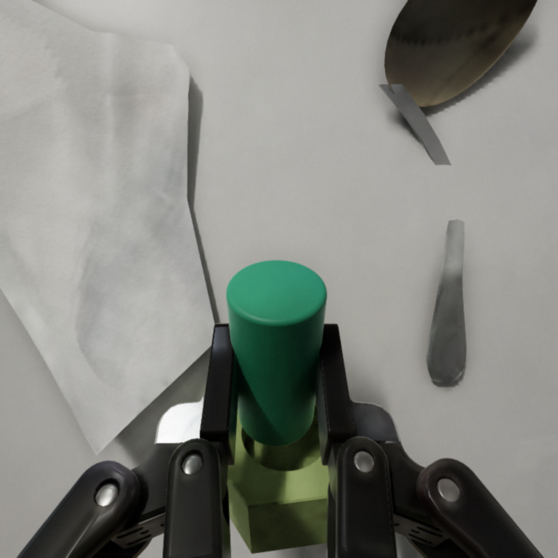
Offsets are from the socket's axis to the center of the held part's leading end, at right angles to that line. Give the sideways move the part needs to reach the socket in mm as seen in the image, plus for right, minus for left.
+3 mm
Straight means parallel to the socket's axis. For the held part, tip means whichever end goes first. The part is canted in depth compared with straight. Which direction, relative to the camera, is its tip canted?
Away from the camera
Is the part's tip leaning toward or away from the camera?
It's leaning away from the camera.
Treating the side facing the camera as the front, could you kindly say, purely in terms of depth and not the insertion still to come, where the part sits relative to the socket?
Behind it
